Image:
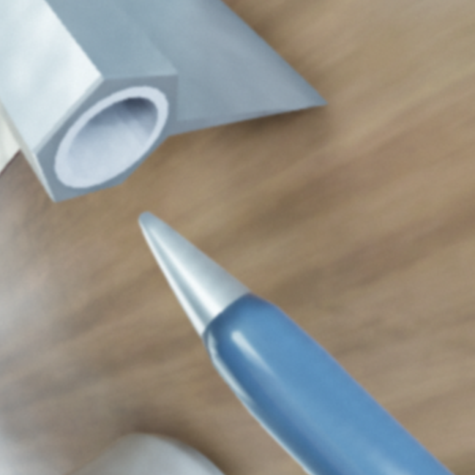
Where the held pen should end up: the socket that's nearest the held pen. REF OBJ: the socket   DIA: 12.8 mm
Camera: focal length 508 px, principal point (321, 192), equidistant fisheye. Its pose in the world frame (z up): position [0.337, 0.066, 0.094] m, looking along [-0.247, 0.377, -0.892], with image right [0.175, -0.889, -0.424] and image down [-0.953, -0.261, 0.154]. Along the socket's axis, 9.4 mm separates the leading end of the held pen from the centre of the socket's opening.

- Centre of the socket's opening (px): (113, 139)
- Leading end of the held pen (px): (141, 214)
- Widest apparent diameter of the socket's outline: 110 px
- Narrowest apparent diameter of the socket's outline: 57 px
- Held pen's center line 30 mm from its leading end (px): (330, 424)
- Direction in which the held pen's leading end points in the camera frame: [-0.69, -0.68, 0.26]
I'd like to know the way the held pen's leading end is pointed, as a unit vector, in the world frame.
[0.46, 0.89, -0.04]
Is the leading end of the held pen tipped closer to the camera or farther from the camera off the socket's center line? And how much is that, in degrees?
Farther, 4°
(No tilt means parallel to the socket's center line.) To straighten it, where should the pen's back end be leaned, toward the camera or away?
It should be leaned away from the camera.
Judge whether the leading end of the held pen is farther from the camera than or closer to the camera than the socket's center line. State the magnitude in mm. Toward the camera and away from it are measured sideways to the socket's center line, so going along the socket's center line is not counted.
Farther, 0.7 mm
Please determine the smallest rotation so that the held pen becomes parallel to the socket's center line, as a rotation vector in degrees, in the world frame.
[2, -1, -3]
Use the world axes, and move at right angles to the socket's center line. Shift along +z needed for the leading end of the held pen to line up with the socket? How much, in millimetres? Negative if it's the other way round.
-1.2
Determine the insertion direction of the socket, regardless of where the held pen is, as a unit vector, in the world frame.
[0.51, 0.86, 0.00]
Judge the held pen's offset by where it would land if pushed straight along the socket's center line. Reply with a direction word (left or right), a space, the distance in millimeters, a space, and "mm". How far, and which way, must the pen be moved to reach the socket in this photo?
right 2.6 mm
